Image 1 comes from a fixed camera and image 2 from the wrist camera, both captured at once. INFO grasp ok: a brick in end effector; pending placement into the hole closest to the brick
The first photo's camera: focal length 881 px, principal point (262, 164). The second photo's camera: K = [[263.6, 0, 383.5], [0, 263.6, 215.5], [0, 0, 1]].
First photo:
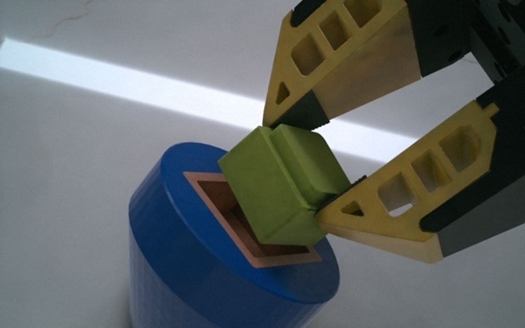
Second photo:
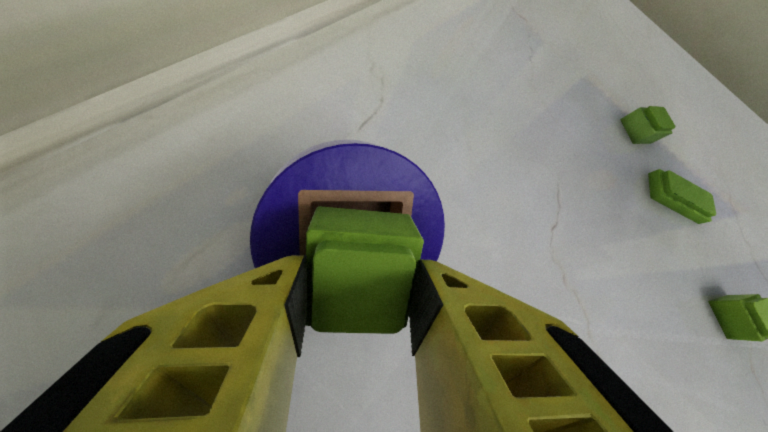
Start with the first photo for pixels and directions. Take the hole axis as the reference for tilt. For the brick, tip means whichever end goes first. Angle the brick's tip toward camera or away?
toward
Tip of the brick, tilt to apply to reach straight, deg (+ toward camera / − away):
2°
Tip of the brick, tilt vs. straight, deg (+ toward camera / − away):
-2°
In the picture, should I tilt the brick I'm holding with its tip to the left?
No
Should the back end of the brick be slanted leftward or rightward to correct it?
It should be slanted leftward.
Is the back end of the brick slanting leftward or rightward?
It slants rightward.
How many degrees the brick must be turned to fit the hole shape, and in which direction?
3° counterclockwise
